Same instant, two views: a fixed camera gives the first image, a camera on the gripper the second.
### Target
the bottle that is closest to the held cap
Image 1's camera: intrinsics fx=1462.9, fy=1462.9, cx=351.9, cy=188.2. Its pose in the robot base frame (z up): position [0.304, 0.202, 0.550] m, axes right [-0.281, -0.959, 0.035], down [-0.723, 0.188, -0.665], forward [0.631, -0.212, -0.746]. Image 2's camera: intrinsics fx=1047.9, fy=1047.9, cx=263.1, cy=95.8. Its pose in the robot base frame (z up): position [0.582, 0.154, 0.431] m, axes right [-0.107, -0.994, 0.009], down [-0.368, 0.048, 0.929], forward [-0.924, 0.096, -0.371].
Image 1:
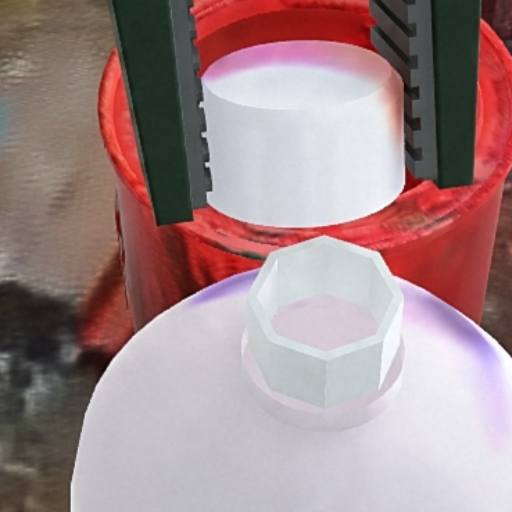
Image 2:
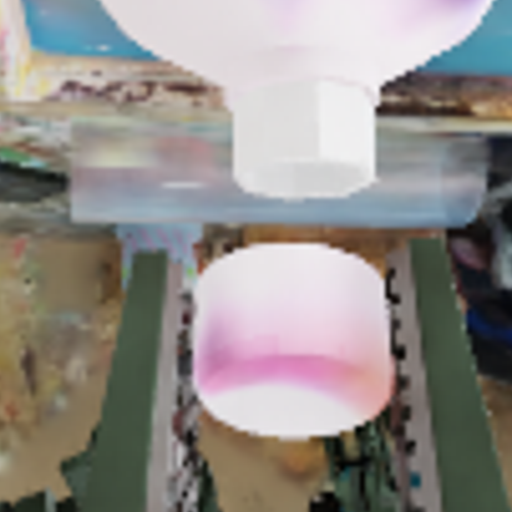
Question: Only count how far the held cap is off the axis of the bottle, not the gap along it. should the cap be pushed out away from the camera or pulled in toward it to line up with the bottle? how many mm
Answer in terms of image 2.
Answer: pushed out away from the camera, 5 mm
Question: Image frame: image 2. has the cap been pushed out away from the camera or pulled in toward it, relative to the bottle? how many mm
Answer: pulled in toward the camera, 5 mm
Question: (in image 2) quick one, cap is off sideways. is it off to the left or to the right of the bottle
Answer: to the left
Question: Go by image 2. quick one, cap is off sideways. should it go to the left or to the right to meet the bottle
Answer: to the right
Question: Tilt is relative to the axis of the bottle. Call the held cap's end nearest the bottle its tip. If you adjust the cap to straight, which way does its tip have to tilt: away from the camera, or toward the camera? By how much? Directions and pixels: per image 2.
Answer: Toward the camera, 21 degrees
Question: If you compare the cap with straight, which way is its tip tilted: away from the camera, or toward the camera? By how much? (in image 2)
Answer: Away from the camera, 21 degrees
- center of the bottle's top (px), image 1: (325, 295)
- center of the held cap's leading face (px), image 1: (303, 181)
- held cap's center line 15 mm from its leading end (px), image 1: (297, 79)
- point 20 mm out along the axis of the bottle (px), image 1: (328, 204)
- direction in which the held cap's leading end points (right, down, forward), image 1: [0.04, 0.89, 0.46]
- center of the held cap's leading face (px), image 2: (291, 296)
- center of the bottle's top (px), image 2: (304, 178)
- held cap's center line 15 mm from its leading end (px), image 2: (293, 392)
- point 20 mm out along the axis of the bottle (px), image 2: (307, 307)
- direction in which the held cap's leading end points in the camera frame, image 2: [0.00, -0.73, 0.69]
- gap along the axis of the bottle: 19 mm
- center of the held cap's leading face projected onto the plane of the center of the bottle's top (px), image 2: (288, 168)
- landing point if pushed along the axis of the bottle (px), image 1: (301, 269)
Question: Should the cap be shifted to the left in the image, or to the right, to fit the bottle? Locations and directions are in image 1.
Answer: It should be shifted to the right.
